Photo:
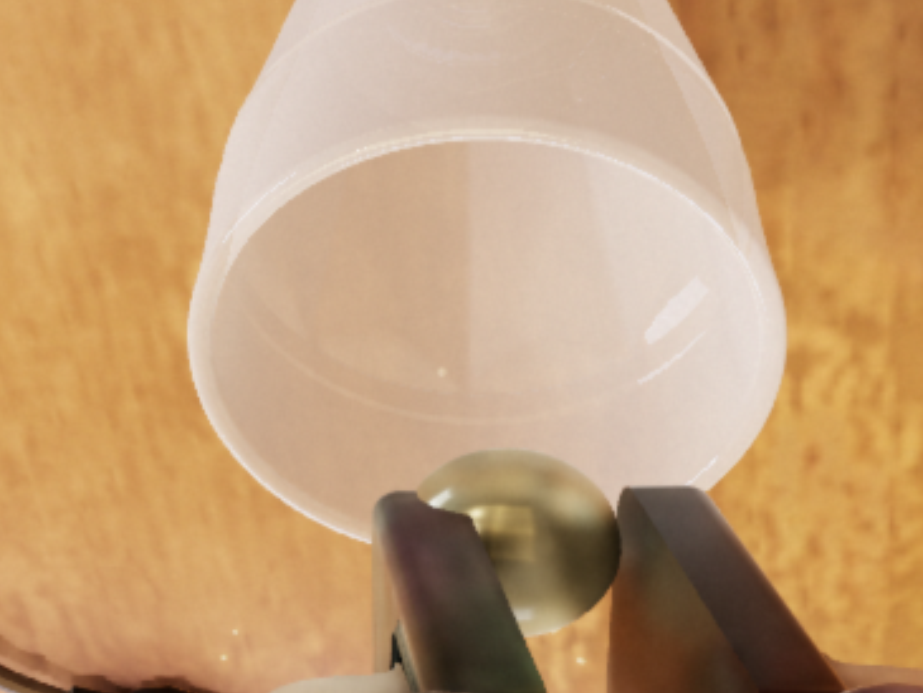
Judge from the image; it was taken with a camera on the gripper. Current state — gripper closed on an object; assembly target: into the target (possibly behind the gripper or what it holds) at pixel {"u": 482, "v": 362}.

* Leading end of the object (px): [508, 512]
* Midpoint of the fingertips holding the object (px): [532, 598]
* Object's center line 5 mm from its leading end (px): [509, 557]
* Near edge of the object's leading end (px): [507, 434]
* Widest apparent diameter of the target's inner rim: 553 px
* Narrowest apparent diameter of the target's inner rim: 404 px
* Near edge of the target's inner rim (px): [476, 143]
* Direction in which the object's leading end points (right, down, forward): [0.13, -0.57, 0.81]
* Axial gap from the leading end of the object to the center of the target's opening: 17.0 mm
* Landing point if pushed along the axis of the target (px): [504, 367]

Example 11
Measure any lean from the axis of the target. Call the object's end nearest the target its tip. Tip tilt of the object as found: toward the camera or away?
As found, the tip is tilted 3° away from the camera.

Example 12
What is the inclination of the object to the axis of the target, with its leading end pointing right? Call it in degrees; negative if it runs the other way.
1

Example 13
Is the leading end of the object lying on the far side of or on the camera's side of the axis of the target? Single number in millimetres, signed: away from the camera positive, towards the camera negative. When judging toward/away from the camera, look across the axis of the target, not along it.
0.6
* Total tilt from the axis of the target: 3 deg
